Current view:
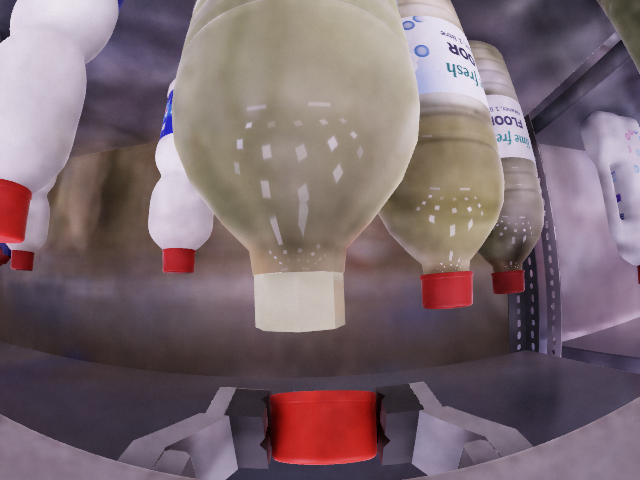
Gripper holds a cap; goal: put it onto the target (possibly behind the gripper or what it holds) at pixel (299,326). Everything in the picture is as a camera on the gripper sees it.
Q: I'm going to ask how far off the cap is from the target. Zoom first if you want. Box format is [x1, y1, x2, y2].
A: [190, 230, 440, 480]
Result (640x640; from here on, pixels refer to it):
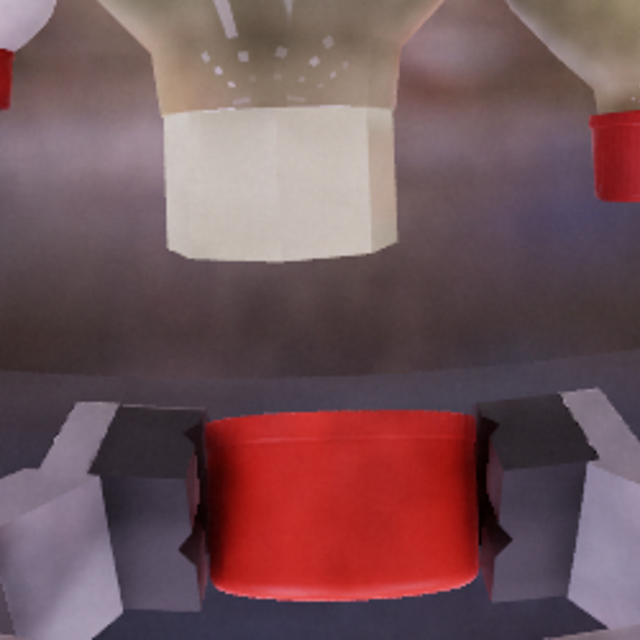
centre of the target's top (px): (281, 247)
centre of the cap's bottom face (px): (340, 427)
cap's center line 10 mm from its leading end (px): (342, 512)
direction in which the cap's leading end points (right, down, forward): [-0.03, -0.82, 0.57]
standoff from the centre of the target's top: 21.4 mm
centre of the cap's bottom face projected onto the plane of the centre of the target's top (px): (333, 245)

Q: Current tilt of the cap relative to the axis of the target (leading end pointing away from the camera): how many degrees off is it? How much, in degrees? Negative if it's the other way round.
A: 26

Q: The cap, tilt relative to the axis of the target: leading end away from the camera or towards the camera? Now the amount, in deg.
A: 26° away

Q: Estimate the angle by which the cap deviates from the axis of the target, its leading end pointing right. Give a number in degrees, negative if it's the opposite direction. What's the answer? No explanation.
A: 1

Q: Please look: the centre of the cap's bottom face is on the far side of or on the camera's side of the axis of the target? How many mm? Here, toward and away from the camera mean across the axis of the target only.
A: Can't tell exactly from this view: probably between 8.0 mm to the camera's side and 3.0 mm to the far side. I'd look again from closer, or from another side.
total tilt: 26°
